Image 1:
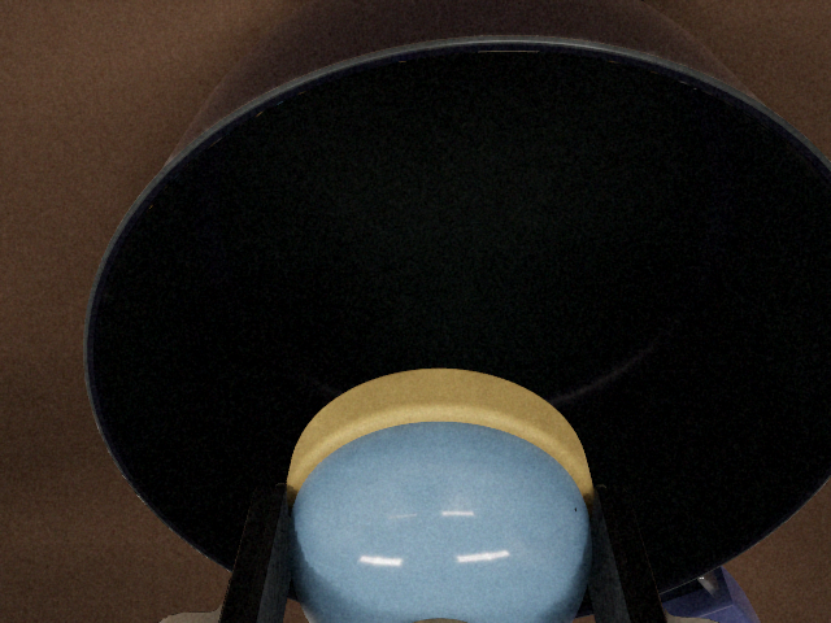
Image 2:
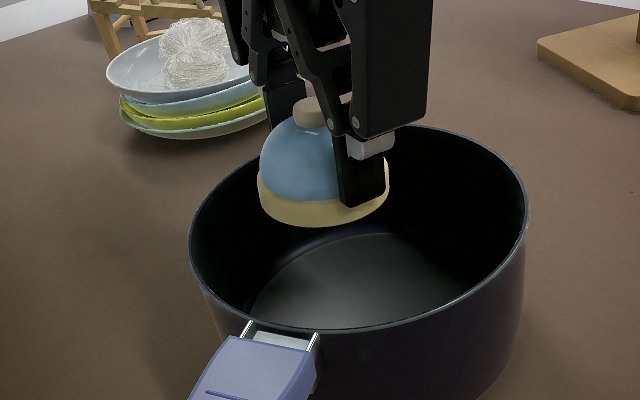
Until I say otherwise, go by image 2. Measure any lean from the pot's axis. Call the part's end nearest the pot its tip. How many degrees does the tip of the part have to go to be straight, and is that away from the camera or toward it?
3°, away from the camera
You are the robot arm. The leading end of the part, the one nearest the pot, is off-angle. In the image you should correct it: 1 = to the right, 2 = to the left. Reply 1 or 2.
1
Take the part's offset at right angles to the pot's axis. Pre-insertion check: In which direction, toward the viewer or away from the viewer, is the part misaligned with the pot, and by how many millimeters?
Away from the viewer, 4.2 mm
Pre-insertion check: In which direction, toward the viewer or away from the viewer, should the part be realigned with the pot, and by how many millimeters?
Toward the viewer, 4.2 mm
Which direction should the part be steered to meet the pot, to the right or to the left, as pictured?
It should be steered to the right.
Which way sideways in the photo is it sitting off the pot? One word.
left
